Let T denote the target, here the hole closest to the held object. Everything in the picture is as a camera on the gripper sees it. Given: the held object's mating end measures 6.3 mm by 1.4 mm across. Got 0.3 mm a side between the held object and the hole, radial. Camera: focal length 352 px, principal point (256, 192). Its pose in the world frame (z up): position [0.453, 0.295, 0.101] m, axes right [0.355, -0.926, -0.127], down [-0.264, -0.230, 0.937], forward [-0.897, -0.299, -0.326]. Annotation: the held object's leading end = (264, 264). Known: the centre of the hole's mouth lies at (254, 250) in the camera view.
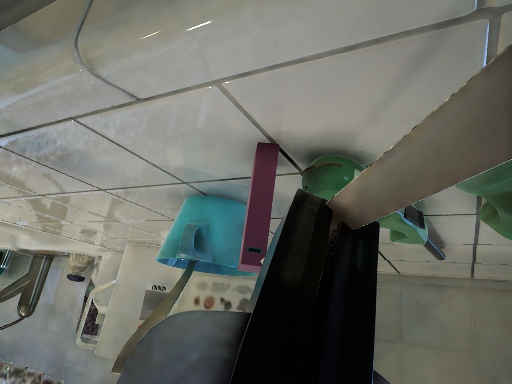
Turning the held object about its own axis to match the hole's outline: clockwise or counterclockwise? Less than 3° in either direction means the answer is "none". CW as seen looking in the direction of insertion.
counterclockwise

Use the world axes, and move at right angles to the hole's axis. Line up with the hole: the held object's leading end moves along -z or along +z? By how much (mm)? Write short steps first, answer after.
Move right ≈ -4.9 mm, along [0.26, -0.96, -0.13]
Move down in the image ≈ -8.8 mm, along [0.03, -0.12, 0.99]
z: -4.9 × -0.13 + -8.8 × 0.99 = -8.1 mm
Answer: 8.1 mm -z

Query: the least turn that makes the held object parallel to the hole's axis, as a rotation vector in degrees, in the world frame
[-1, 3, -1]

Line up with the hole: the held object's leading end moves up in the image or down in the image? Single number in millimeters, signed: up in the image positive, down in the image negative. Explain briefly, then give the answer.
Leading end at (264, 264), hole at (254, 250)
Gap along the axis ≈ 7.3 mm
Pushed straight in, it lands at (263, 266)
Its miss has a component of 15.9 px down in the image
Scale that way ≈ 1.8 px/mm
Offset = 15.9 / 1.8 = 8.8 mm
Answer: 8.8

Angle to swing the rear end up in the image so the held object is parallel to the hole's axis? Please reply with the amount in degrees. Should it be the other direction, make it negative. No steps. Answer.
3

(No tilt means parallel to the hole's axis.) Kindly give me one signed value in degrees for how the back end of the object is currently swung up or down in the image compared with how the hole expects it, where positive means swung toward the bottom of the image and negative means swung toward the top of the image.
+3°

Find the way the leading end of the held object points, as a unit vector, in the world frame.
[-0.96, -0.28, -0.06]

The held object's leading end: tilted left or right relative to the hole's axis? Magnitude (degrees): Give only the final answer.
2° right

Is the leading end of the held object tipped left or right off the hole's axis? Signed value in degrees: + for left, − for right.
-2

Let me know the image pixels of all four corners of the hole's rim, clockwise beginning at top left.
(248, 247), (260, 249), (260, 253), (248, 251)

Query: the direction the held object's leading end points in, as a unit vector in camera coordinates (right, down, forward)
[-0.07, 0.26, 0.96]

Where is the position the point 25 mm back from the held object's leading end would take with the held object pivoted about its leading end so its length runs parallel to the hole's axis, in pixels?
(271, 258)
